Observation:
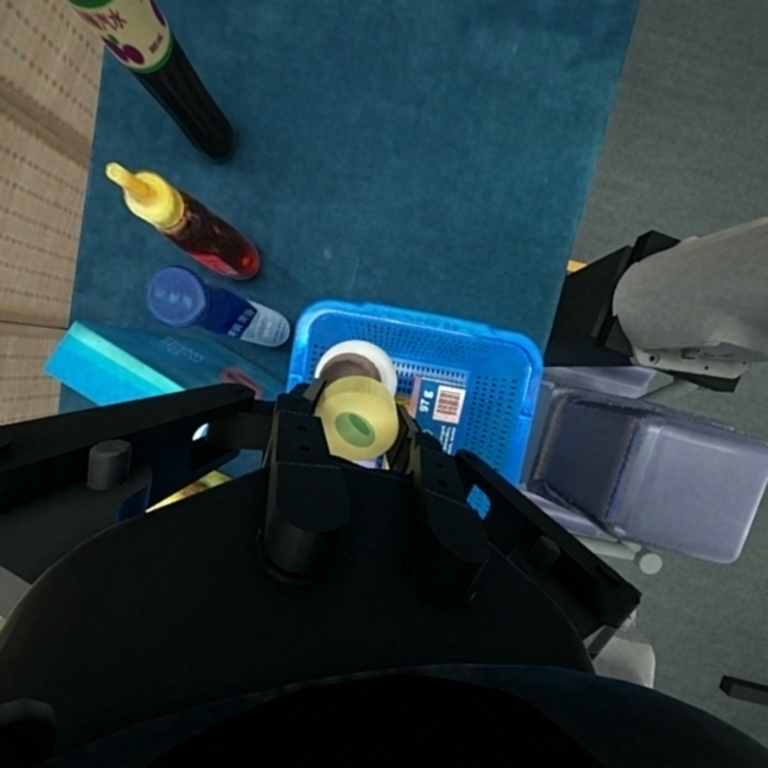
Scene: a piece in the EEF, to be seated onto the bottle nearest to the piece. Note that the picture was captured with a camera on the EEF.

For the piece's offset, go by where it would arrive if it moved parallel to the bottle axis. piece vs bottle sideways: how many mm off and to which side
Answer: 9 mm, right
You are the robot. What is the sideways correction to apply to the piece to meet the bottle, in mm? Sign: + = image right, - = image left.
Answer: -9 mm
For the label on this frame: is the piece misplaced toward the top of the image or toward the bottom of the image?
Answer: Bottom
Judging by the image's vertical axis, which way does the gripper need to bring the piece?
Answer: Up
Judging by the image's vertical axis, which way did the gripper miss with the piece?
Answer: Down
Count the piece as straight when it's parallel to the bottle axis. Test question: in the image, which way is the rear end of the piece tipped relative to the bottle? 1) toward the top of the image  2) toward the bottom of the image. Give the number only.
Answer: 2
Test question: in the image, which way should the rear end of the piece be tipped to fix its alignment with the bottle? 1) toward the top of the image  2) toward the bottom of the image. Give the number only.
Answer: 1
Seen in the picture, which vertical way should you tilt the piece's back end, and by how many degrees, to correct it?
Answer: Up, 23.2°
